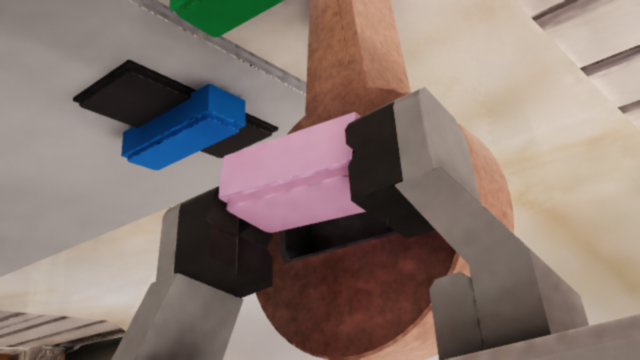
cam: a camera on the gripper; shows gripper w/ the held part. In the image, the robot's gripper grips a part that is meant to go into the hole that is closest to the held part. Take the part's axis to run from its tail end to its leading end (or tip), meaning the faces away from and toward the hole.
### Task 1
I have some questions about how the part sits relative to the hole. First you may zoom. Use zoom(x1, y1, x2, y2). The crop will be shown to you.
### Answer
zoom(230, 40, 500, 310)
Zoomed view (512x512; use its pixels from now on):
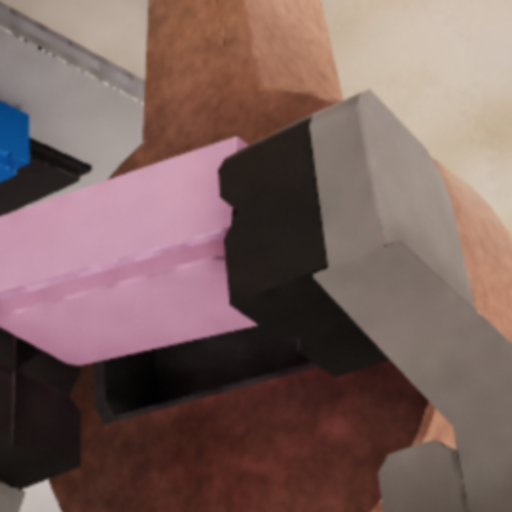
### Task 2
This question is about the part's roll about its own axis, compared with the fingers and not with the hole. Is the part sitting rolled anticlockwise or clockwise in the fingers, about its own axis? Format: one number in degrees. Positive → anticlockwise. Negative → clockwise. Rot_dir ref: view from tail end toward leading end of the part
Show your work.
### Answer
Across its leading end, its midline runs from [188, 347] to [196, 249]
Square in the fingers, that would run from [195, 345] to [189, 252]
So it's rolled about 9° clockwise
=> -9
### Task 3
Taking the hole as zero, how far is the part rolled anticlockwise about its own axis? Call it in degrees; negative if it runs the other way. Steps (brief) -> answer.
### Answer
Across its leading end, its midline runs from [188, 347] to [196, 249]
Matched to the hole, that would run from [189, 347] to [194, 250]
So it's rolled about 2° clockwise
=> -2
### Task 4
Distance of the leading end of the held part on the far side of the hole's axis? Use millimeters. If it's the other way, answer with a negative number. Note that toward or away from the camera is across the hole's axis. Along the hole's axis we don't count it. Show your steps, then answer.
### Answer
Leading end at [192, 297], hole at [210, 333]
Gap along the axis ≈ 9.2 mm
Pushed straight in, it lands at [244, 316]
Its miss has a component of 26.7 px nearer to the camera
Scale that way ≈ 6.73 px/mm
Offset = 26.7 / 6.73 = 4.0 mm
=> -4.0
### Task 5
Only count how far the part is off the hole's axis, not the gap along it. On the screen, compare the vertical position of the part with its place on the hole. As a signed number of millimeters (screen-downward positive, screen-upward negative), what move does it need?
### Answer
+3.1 mm
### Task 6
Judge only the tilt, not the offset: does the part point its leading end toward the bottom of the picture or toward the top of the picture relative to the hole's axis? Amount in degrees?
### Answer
Down, 10 deg
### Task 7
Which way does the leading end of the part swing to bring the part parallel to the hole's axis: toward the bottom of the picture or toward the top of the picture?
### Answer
Up
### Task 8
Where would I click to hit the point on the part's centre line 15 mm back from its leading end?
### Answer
[102, 236]
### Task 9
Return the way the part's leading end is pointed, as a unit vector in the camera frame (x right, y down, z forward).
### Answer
[0.60, 0.42, 0.69]
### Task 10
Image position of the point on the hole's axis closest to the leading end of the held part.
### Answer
[157, 315]
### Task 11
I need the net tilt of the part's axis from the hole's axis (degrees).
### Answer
10 deg
